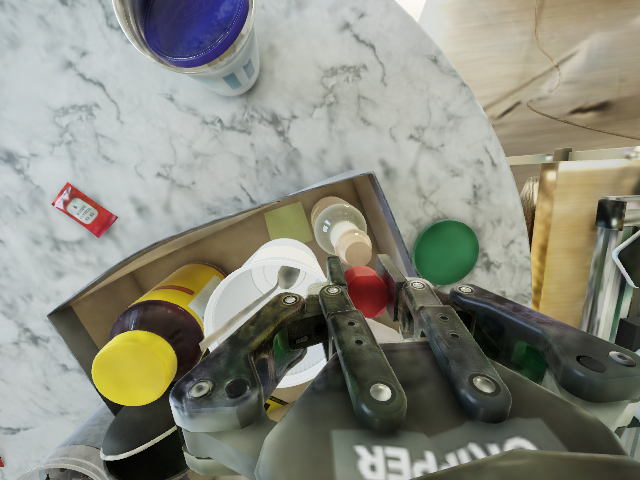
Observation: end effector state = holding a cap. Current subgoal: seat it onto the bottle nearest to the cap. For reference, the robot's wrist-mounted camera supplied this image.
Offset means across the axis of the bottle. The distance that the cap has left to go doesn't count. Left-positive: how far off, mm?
4.7 mm
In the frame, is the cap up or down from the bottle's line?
It's down from the line in the frame.
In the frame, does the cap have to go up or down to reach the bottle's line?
It has to go up in the frame.
